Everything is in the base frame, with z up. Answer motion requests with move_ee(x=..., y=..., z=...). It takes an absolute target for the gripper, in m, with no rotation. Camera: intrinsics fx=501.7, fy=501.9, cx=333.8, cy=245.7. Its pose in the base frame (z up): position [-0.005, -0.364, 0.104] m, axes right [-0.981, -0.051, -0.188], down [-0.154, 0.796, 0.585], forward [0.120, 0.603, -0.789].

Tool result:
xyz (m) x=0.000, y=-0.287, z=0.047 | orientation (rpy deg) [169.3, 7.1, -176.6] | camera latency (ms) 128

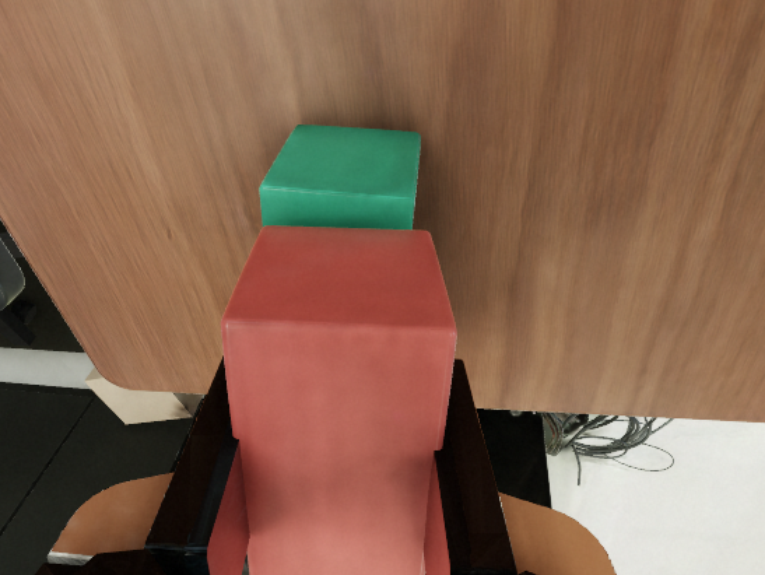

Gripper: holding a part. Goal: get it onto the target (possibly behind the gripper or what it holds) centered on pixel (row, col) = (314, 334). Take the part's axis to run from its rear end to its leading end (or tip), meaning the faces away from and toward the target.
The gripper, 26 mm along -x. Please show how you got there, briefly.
Now at x=0.000, y=-0.287, z=0.047
Move by x=-0.026, y=0.000, z=0.000
x: 0.000 - 0.026 = -0.026
y: -0.287 + 0.000 = -0.287
z: 0.047 + 0.000 = 0.047
So: move_ee(x=-0.026, y=-0.287, z=0.047)
